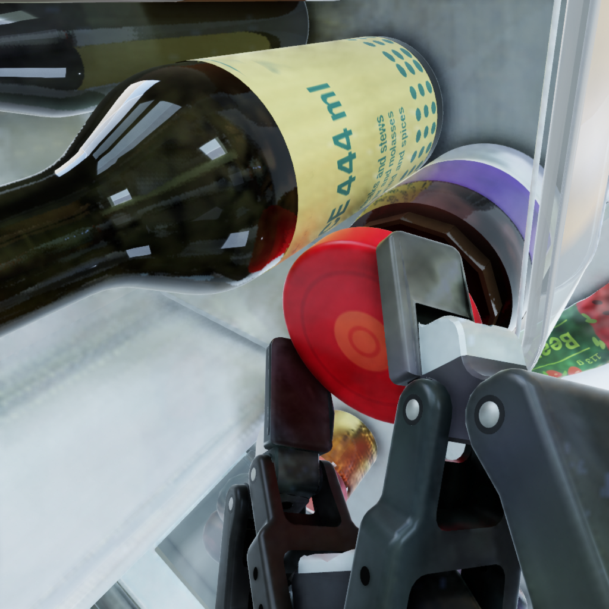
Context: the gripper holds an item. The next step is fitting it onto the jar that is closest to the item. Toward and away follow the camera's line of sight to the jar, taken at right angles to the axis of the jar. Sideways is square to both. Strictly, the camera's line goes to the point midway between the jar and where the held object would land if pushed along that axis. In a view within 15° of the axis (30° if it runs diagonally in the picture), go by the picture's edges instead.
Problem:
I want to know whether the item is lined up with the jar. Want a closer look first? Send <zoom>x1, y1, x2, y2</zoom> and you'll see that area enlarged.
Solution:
<zoom>279, 160, 609, 490</zoom>
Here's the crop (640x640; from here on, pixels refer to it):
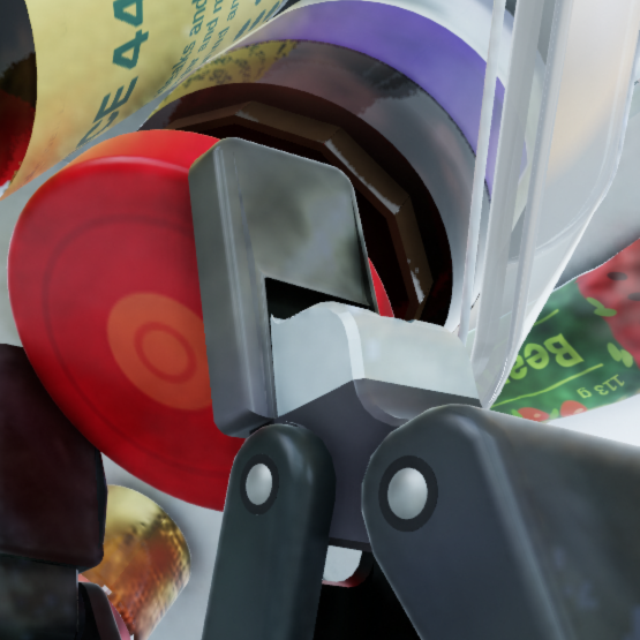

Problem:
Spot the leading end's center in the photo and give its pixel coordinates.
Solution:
[200, 316]

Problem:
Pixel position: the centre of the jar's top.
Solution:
[244, 277]

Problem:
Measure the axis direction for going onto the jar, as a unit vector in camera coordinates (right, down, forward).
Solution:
[0.57, -0.44, 0.69]

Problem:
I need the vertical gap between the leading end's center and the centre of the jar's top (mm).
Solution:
15.4 mm

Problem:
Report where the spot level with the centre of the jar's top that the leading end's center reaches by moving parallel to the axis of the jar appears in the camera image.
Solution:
[241, 274]

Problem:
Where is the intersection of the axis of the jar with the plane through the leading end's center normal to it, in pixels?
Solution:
[203, 319]

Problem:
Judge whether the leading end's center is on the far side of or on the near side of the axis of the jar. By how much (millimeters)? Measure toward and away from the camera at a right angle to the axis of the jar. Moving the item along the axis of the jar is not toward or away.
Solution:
near side, 0.1 mm

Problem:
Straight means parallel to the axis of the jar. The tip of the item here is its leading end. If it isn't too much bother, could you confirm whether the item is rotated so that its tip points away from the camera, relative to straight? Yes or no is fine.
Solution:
No

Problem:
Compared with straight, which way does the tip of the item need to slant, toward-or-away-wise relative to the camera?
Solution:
Away from the camera
